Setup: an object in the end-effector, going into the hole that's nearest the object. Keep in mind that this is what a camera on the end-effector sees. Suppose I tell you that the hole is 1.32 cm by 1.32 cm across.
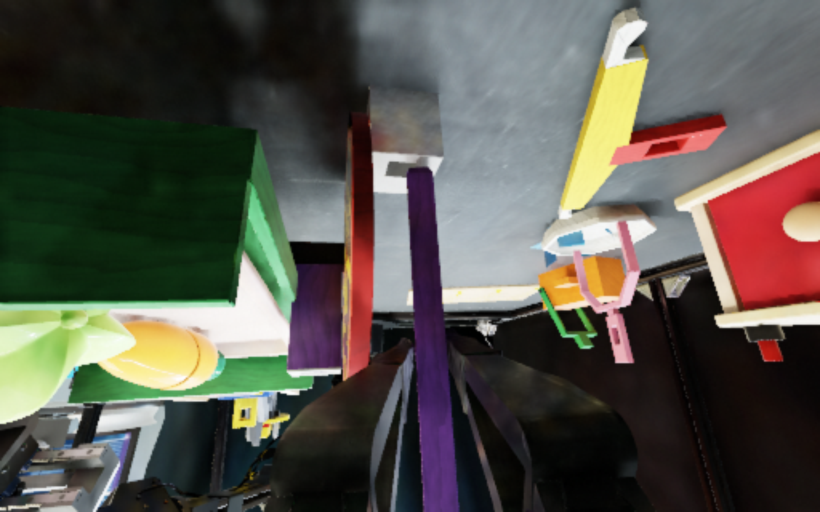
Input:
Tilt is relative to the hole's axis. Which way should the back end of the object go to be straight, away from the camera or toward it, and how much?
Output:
Toward the camera, 2 degrees.
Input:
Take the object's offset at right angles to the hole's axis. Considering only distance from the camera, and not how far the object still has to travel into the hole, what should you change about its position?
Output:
Move it farther from the camera
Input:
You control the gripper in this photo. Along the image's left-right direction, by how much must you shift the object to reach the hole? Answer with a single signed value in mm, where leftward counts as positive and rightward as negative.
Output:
+9 mm
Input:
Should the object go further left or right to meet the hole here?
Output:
left
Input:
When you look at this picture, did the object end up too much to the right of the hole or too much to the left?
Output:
right
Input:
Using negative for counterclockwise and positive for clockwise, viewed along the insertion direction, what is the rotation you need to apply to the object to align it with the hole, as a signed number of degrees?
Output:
+14°
